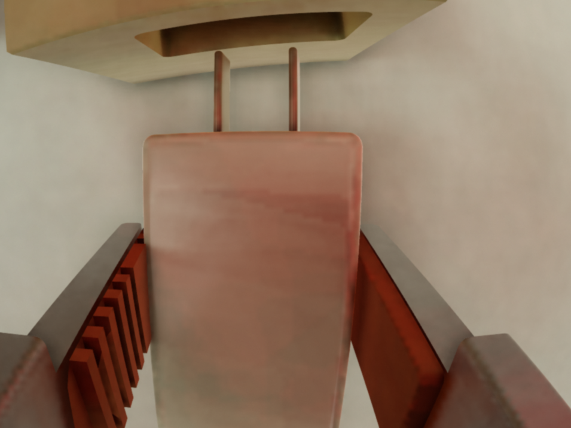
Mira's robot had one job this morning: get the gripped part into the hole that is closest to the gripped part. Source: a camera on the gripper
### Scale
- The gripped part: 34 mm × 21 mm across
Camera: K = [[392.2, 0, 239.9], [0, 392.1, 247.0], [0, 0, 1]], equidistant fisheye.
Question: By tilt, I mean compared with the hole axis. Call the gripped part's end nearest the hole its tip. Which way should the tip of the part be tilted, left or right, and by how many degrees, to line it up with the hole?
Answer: Left, 6 degrees
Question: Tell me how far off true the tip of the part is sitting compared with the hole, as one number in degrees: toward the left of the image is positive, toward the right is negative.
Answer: -6°
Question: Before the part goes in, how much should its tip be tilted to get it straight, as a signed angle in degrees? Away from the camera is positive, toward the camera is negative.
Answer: -8°
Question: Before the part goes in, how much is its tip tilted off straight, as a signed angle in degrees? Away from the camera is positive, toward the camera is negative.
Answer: +8°
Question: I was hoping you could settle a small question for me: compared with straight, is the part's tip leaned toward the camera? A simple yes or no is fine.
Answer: No
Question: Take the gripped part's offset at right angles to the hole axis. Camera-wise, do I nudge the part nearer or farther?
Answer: nearer
